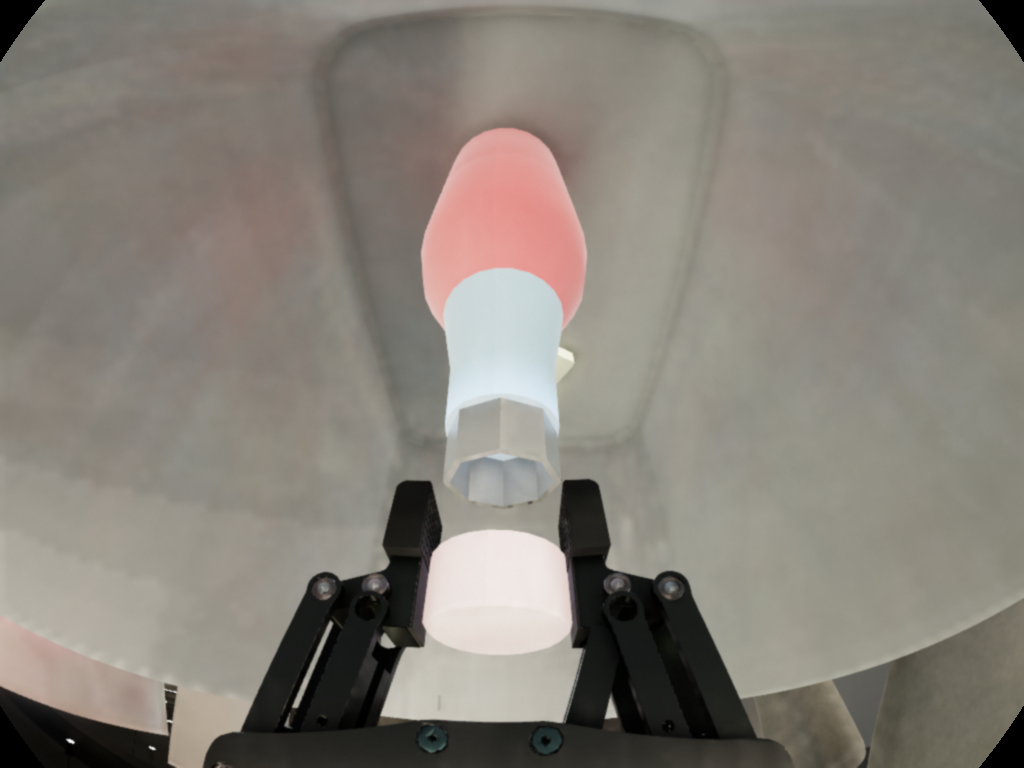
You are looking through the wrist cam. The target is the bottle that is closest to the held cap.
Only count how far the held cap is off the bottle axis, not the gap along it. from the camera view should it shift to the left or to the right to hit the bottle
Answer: to the right
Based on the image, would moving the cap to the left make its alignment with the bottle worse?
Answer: Yes
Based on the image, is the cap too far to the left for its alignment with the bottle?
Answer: Yes
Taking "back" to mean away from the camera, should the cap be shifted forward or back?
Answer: forward
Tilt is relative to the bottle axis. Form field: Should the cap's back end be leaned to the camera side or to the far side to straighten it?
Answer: The back end should be leaned 12° to the far side.
